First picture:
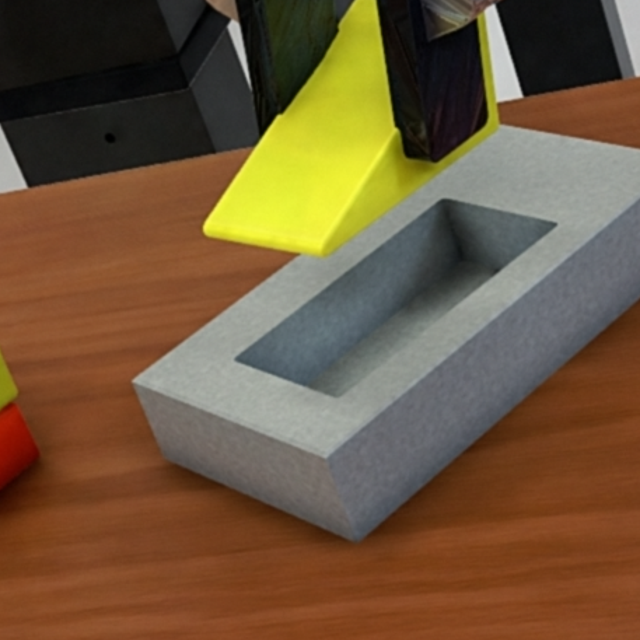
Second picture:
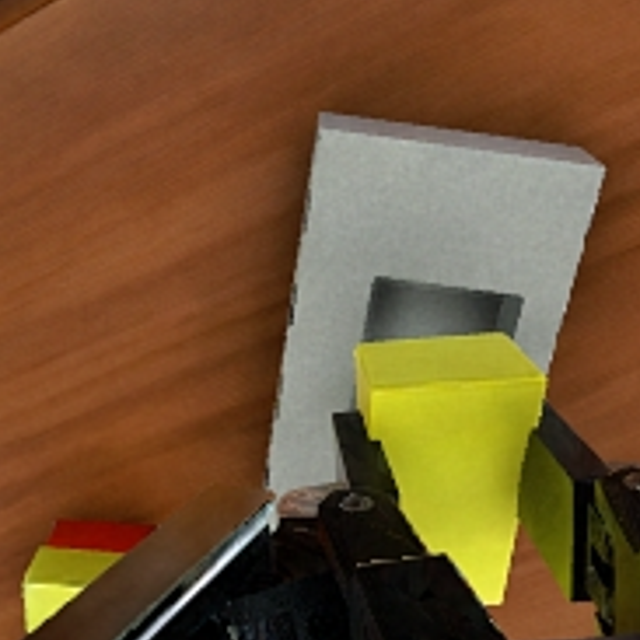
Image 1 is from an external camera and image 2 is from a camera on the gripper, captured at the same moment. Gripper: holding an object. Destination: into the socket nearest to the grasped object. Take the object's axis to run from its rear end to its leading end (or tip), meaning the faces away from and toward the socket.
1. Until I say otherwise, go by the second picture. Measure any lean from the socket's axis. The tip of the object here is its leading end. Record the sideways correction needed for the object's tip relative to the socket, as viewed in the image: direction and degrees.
Right, 5.8°
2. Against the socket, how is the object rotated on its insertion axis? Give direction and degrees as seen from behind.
Anticlockwise 11.5°
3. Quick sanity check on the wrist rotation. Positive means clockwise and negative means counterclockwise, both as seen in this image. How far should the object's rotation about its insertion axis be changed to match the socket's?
11.5°
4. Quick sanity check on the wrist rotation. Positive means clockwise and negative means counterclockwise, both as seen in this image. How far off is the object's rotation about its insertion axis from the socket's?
-11.5°
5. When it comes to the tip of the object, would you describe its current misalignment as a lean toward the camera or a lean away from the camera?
Away
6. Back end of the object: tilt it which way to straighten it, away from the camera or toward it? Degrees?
Away from the camera, 6.3°
